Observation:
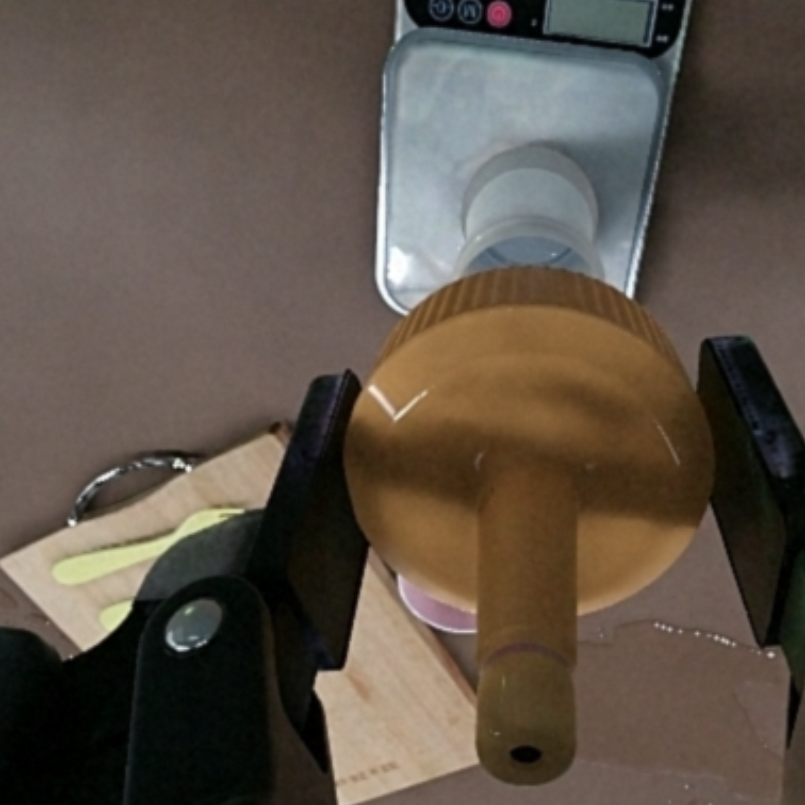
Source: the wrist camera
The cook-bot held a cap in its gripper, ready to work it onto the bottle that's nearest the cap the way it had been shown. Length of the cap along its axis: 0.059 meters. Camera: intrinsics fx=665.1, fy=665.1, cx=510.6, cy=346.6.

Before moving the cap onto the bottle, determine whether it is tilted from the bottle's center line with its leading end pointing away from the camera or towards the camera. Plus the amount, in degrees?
0 deg
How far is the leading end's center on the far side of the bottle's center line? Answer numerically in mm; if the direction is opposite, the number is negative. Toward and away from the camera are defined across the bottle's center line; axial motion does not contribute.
-15.1
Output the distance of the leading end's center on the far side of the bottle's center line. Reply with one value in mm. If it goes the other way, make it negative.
-15.1
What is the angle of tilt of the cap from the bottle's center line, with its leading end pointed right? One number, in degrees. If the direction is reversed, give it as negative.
0
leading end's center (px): (527, 419)
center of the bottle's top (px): (529, 296)
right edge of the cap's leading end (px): (688, 419)
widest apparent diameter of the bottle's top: 150 px
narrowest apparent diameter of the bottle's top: 142 px
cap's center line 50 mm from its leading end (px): (526, 668)
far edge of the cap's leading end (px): (528, 548)
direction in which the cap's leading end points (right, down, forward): [0.03, -0.38, 0.92]
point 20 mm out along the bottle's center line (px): (529, 316)
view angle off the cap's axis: 29 deg
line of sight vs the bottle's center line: 18 deg
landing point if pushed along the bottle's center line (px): (527, 251)
